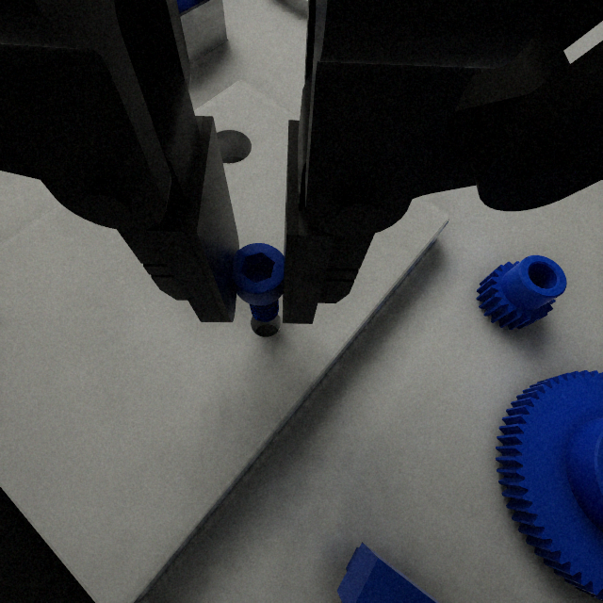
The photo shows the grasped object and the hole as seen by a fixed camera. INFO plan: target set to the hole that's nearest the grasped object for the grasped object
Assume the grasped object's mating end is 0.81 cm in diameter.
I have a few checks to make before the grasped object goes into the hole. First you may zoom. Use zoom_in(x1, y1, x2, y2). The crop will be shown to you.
zoom_in(210, 240, 320, 350)
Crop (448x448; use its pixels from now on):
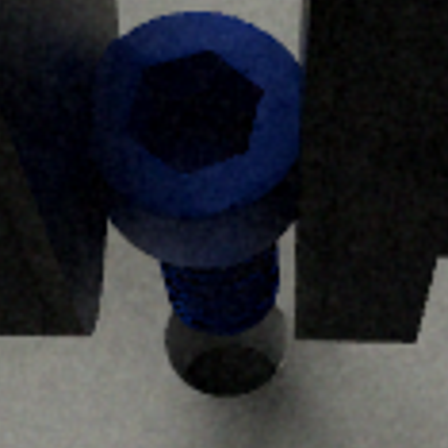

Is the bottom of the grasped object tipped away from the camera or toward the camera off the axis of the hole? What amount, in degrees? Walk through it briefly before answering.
Bottom at (223, 283)
20 mm back along its center line: (204, 170)
If it were straight, that would be at (213, 155)
The difference has a component of 13.8 px toward the camera
At about 15.18 px/mm, that's 13.8 / 15.18 = 0.9 mm
Its upper end leans asin(0.9 / 20) = 3° that way, so its bottom points away from the camera
Answer: away, 3°

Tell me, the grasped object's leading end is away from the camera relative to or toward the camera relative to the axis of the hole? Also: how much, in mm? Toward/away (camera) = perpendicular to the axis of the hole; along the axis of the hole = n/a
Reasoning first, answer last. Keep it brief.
Bottom at (223, 283), hole at (227, 338)
Gap along the axis ≈ 5.8 mm
Pushed straight in, it lands at (225, 312)
Its miss has a component of 25.1 px away from the camera
Scale that way ≈ 12.54 px/mm
Offset = 25.1 / 12.54 = 2.0 mm
Answer: away, 2.0 mm
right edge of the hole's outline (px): (287, 332)
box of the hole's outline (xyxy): [167, 281, 286, 395]
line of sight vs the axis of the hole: 20°
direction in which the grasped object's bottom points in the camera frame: [-0.04, 0.35, 0.93]
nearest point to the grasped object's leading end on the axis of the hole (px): (224, 309)
